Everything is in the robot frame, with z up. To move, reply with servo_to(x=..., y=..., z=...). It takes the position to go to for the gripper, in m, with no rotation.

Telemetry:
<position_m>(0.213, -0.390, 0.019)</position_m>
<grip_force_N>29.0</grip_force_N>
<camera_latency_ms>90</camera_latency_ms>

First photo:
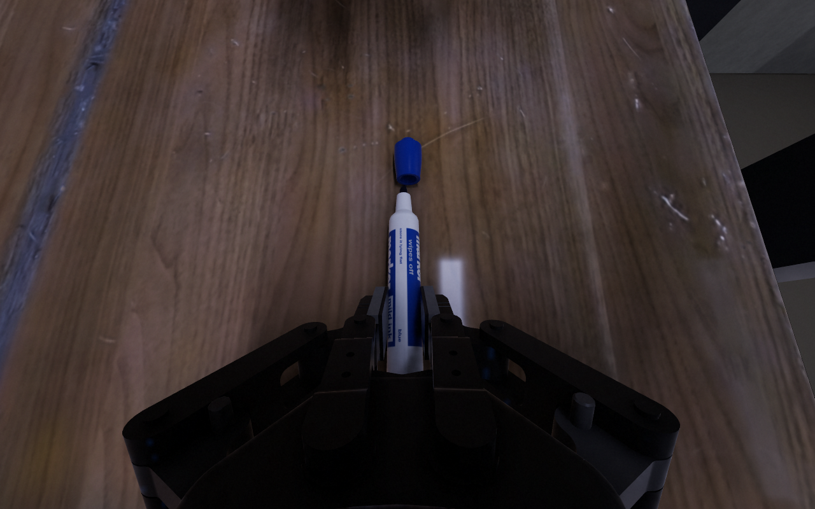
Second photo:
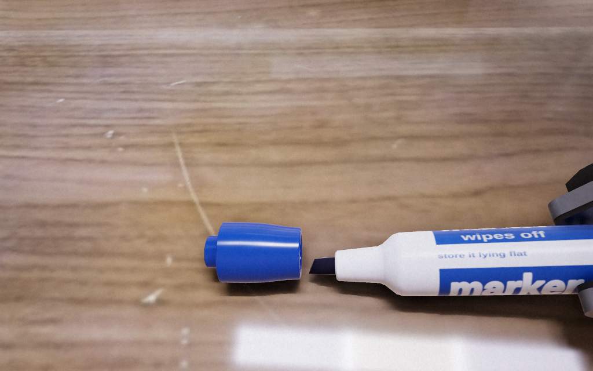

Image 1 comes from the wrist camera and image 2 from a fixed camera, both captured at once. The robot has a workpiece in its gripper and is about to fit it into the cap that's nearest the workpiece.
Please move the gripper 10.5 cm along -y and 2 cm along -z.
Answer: servo_to(x=0.213, y=-0.495, z=-0.001)
